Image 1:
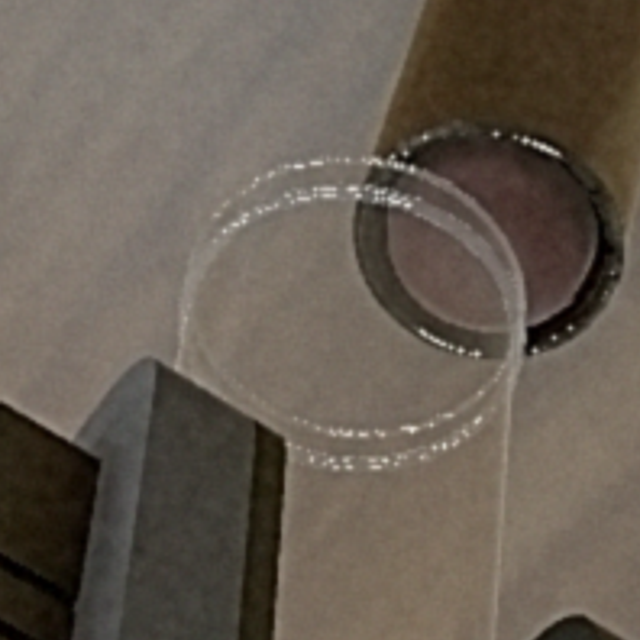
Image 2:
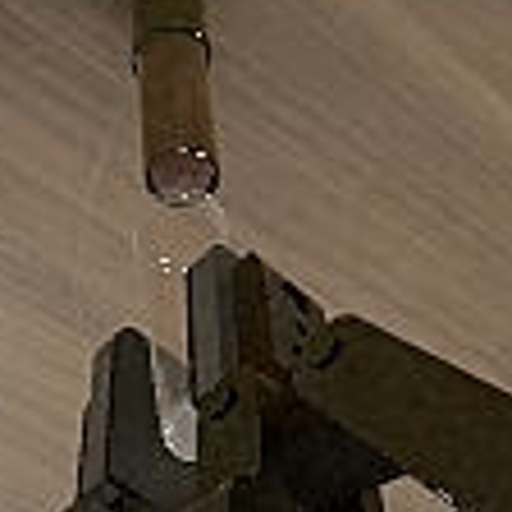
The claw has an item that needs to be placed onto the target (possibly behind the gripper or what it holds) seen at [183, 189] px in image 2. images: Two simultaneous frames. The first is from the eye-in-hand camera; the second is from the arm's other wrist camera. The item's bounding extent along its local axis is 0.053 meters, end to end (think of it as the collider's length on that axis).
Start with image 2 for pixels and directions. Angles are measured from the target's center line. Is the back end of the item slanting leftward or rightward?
It slants rightward.

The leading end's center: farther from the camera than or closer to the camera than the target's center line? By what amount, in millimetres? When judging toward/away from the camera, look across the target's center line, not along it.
farther, 5.9 mm

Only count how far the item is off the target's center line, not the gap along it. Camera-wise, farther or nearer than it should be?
Farther

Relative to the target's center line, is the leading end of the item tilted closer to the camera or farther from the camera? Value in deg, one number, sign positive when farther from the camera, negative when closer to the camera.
5

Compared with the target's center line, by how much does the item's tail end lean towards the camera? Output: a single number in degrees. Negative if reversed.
5
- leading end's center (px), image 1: (355, 299)
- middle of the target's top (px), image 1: (478, 276)
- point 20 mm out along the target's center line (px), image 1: (419, 496)
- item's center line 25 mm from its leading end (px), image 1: (313, 611)
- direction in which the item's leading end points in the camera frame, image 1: [0.07, -0.70, 0.72]
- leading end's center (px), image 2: (178, 226)
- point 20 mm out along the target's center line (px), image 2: (189, 263)
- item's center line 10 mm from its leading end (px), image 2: (184, 259)
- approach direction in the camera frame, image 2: [-0.06, -0.68, 0.73]
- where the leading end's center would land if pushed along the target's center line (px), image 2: (177, 212)
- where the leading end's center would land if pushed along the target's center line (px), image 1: (367, 261)
